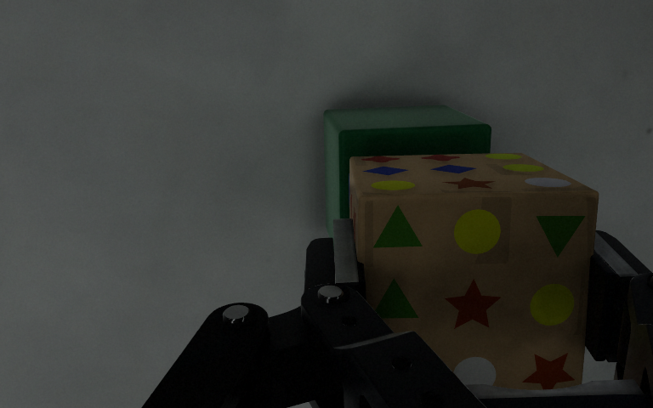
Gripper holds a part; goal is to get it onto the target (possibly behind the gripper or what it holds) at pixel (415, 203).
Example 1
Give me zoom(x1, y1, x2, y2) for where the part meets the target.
zoom(220, 38, 590, 408)
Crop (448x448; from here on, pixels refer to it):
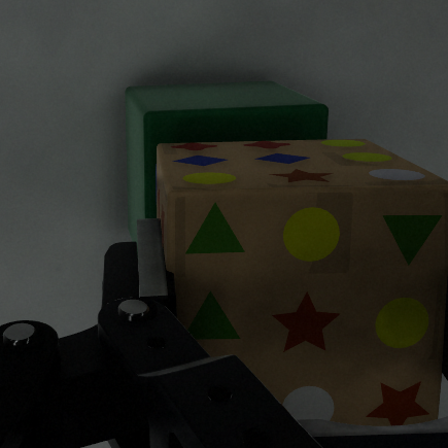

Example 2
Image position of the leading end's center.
[258, 241]

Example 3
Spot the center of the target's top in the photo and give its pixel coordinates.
[236, 200]

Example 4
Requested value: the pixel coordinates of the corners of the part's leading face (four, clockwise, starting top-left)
[156, 141], [366, 137], [353, 334], [157, 337]

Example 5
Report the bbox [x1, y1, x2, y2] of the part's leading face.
[156, 137, 366, 337]

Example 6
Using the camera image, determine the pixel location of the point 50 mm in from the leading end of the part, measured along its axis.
[303, 316]

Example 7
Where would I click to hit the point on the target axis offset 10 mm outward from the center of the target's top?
[246, 211]

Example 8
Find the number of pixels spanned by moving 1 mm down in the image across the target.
3.5

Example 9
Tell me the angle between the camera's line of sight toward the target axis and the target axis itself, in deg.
23°

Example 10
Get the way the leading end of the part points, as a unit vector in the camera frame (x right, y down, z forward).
[0.00, -0.24, 0.97]

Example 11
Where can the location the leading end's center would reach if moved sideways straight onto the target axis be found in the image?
[246, 210]

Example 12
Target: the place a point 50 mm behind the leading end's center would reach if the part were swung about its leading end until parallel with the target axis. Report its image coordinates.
[329, 328]

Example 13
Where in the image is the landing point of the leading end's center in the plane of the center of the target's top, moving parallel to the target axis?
[248, 229]

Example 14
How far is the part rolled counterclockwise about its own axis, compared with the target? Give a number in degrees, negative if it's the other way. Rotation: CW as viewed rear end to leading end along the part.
-1

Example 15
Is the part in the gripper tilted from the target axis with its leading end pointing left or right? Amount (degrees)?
right, 6°

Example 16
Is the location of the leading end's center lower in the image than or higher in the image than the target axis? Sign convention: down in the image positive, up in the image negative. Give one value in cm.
0.85

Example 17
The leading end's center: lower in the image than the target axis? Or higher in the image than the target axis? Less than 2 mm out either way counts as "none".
lower

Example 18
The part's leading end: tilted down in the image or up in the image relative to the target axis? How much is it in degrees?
down, 3°
